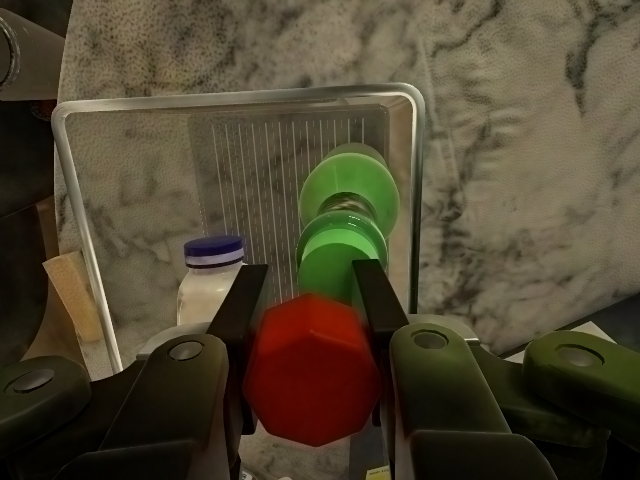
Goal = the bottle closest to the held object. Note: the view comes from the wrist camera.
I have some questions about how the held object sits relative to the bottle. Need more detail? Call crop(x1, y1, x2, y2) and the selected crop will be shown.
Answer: crop(160, 160, 450, 450)
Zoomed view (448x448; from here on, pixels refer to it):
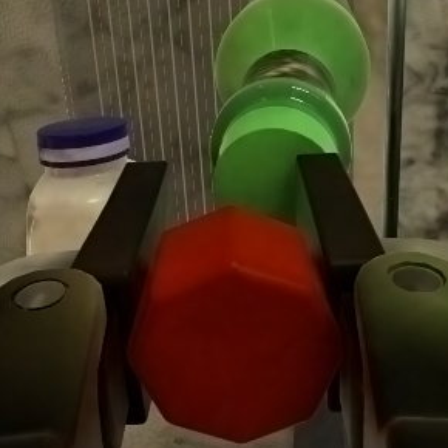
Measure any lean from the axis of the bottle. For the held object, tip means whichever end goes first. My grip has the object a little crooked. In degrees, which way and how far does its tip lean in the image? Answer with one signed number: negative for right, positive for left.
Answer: 7°
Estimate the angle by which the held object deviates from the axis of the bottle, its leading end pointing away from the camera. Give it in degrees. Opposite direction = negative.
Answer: +2
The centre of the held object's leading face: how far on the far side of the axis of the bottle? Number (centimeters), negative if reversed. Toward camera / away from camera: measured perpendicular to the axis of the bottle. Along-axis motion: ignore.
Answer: +0.28
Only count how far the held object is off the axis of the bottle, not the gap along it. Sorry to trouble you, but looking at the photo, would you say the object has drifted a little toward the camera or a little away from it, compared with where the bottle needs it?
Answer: away
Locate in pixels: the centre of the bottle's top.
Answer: [274, 187]
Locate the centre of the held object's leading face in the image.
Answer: [235, 291]
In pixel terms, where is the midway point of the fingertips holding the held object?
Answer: [235, 213]
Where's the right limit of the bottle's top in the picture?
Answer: [337, 199]
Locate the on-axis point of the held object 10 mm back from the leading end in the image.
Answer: [235, 341]
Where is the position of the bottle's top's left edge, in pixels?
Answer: [212, 175]
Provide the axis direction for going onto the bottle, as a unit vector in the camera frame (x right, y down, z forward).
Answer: [0.11, -0.31, 0.95]
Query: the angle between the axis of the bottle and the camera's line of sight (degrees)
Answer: 24°
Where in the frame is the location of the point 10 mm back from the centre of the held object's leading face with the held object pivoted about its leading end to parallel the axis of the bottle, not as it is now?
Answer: [224, 342]
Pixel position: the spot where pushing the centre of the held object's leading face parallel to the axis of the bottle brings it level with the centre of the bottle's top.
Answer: [255, 198]
